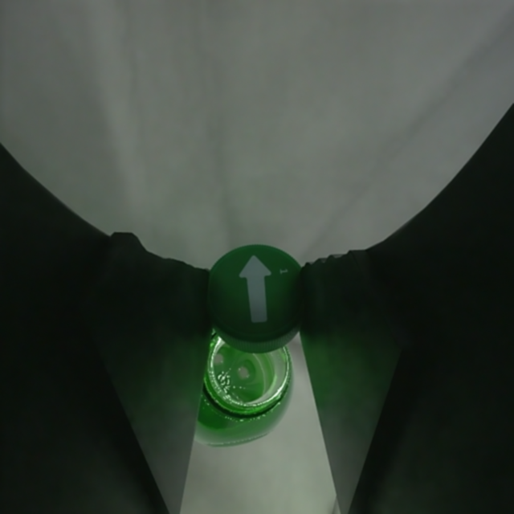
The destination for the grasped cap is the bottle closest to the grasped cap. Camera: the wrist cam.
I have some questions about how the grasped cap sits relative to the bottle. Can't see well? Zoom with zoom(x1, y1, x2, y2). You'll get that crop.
zoom(150, 180, 420, 450)
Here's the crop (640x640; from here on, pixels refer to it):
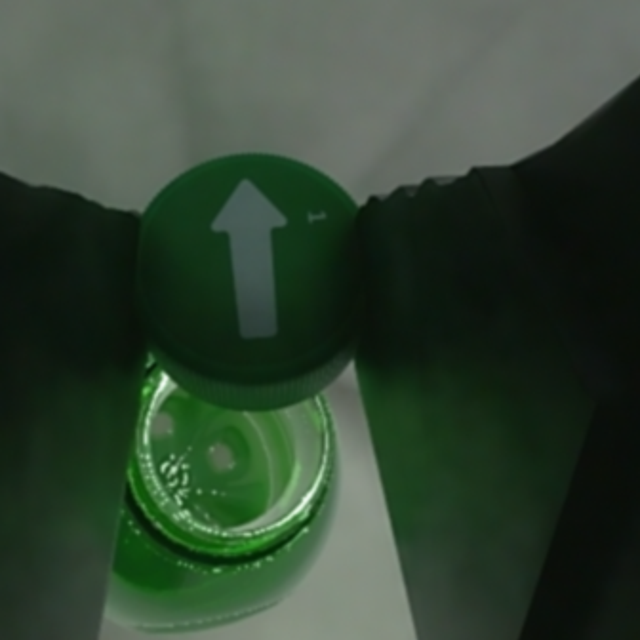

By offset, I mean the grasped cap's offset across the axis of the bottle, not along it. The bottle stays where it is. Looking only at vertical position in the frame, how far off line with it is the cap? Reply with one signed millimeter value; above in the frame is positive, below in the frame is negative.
+17.0 mm

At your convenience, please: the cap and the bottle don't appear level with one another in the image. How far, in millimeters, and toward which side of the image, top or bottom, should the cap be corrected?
Toward the bottom, 17.0 mm

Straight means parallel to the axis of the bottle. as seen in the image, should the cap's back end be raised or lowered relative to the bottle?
it should be lowered.

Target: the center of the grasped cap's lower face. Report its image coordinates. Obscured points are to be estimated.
(253, 295)

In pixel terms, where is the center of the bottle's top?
(237, 435)

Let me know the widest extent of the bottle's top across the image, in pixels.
208

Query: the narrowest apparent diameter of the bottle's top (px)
196

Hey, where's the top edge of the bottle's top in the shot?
(238, 336)

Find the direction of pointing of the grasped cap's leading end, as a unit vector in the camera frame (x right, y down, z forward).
[0.01, 0.49, 0.87]

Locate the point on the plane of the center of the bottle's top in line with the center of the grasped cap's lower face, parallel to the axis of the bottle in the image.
(249, 302)
